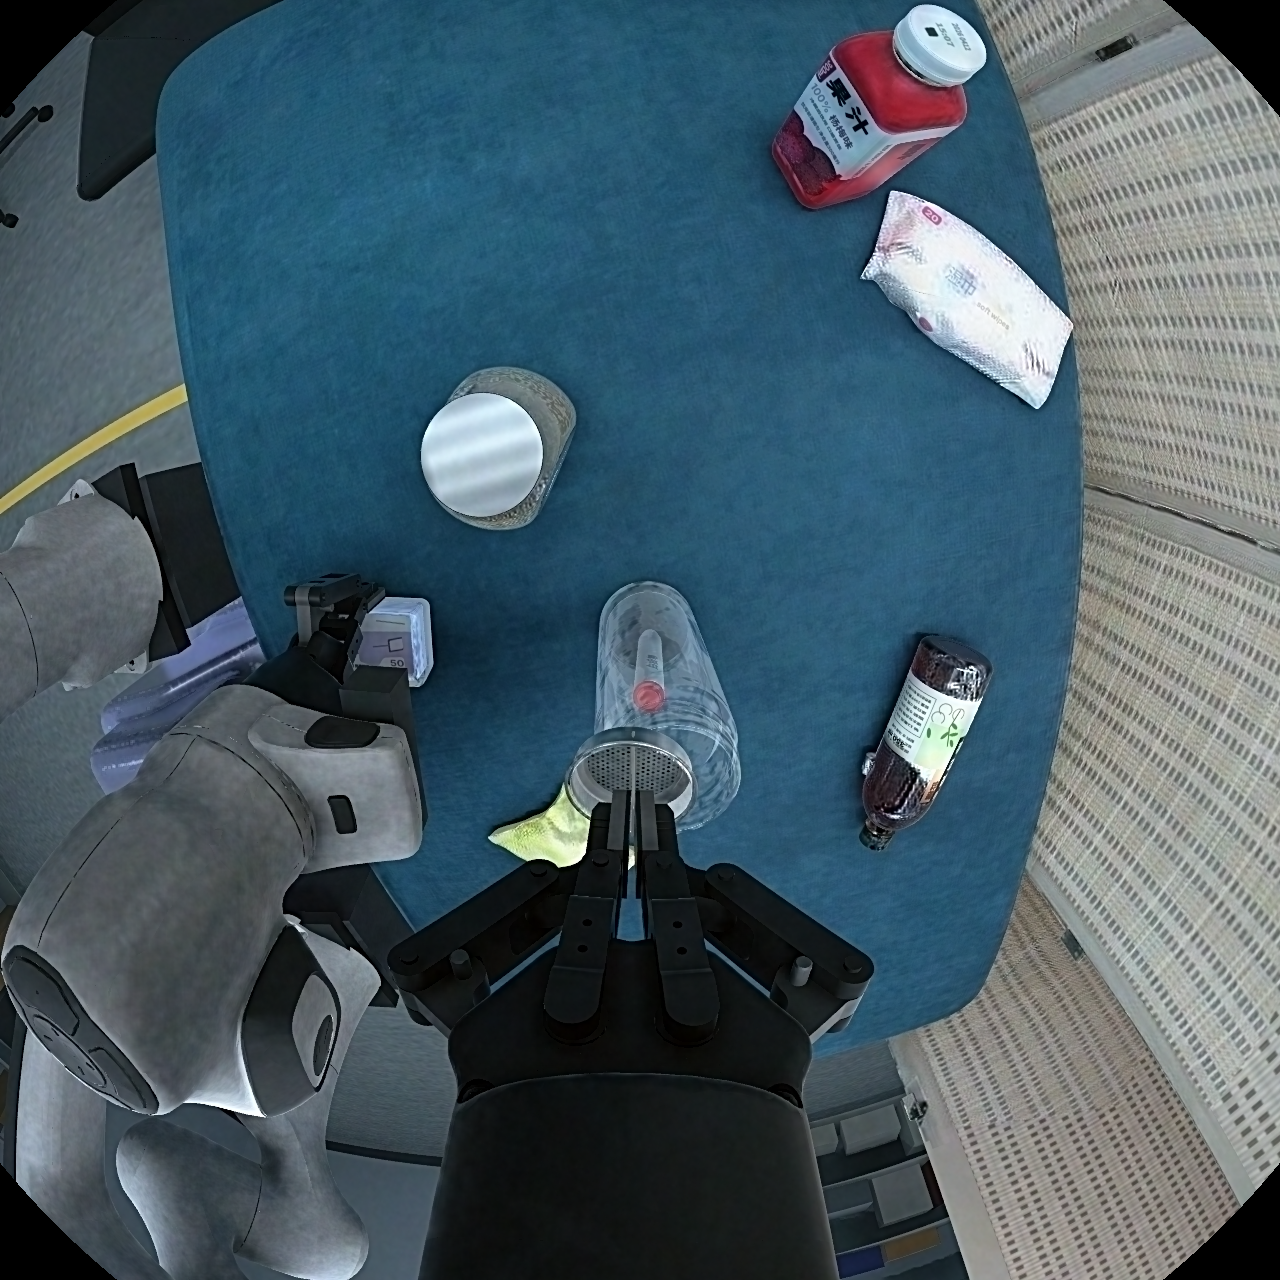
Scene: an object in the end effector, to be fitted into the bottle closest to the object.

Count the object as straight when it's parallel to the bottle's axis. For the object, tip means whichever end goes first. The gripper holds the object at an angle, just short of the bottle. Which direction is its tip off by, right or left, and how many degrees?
Right, 7 degrees
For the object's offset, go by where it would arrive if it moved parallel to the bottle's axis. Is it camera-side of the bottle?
Yes.
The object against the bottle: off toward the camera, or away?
toward the camera
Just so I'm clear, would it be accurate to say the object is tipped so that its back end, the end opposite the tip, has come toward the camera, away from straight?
No
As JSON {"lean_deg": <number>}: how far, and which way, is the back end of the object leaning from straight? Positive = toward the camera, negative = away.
{"lean_deg": -9}
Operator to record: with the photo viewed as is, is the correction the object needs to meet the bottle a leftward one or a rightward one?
Rightward
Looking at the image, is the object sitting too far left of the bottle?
Yes
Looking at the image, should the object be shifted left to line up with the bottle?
No
